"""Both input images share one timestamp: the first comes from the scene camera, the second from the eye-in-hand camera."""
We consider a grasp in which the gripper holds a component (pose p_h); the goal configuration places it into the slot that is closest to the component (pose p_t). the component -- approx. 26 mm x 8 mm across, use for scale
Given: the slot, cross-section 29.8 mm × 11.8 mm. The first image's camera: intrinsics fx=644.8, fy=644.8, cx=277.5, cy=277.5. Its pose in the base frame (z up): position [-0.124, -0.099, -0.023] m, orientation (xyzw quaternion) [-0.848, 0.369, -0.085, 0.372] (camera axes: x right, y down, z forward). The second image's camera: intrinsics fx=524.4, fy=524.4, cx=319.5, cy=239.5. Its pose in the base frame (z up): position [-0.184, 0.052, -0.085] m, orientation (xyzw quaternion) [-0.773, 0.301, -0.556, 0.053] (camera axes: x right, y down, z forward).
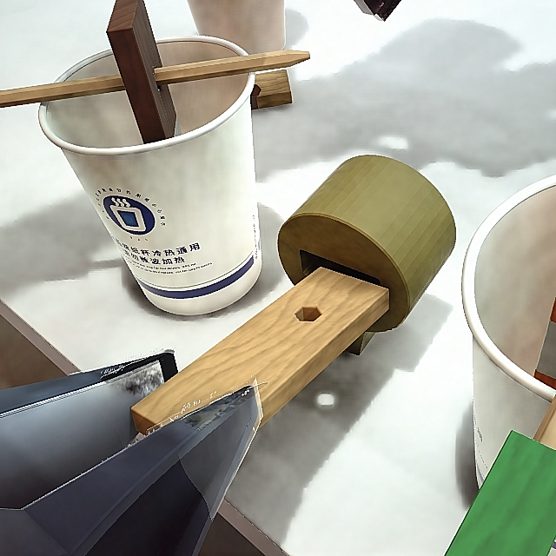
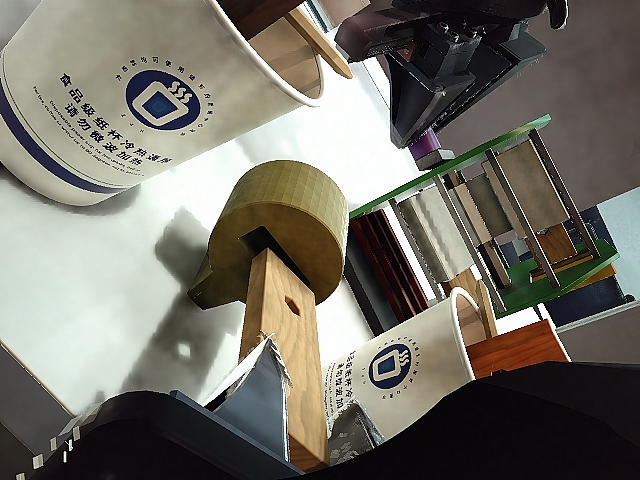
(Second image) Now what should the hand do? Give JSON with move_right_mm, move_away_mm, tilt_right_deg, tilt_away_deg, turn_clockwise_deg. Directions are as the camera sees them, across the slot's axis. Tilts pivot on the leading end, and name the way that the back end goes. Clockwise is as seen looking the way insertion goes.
{"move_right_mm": -4.4, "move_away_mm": -4.4, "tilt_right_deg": -6, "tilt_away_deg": 12, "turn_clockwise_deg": 6}
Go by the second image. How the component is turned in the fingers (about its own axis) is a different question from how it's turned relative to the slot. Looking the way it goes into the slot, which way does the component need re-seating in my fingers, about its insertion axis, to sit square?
Counterclockwise
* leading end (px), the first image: (354, 287)
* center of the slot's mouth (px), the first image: (339, 276)
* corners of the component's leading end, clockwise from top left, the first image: (320, 265), (389, 288), (389, 309), (321, 286)
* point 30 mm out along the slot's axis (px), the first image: (286, 340)
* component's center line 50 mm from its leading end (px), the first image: (250, 372)
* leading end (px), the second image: (283, 277)
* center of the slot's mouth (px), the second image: (275, 262)
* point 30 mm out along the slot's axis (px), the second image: (258, 318)
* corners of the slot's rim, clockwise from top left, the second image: (236, 239), (263, 224), (311, 284), (286, 296)
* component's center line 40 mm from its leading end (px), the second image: (282, 341)
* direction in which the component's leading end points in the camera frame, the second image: [-0.06, -0.41, 0.91]
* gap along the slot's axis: 0.15 cm
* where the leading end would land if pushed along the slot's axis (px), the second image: (284, 274)
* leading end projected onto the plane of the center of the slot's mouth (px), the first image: (356, 284)
